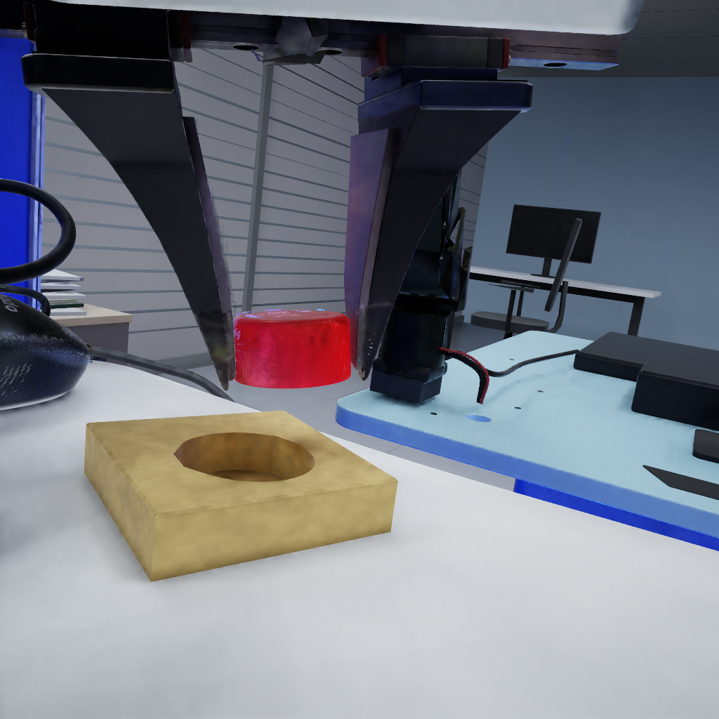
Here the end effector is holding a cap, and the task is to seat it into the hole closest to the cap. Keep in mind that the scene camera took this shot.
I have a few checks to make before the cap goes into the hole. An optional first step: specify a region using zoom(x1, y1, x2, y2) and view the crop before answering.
zoom(120, 230, 490, 600)
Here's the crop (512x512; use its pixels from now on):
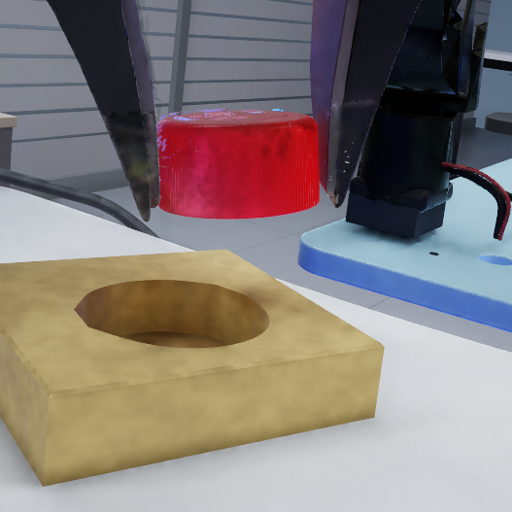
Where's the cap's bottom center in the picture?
x=235, y=207
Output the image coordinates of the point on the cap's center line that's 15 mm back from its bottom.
x=233, y=132
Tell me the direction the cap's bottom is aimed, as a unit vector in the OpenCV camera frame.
[0.01, 0.99, 0.17]
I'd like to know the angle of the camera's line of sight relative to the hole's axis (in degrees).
70°
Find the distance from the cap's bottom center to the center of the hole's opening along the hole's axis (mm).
17.5 mm
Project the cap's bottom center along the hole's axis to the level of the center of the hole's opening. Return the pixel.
x=227, y=290
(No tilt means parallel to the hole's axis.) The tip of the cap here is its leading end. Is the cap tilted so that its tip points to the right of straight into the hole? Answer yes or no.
yes
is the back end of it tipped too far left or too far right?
left
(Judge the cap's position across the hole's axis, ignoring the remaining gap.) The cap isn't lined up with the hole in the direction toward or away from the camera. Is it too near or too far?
Too far
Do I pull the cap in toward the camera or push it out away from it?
Pull it in toward the camera, 13.6 mm.
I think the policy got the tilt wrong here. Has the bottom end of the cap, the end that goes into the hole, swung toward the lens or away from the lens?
toward
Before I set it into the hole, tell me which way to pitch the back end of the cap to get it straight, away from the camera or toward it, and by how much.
Toward the camera by 2°
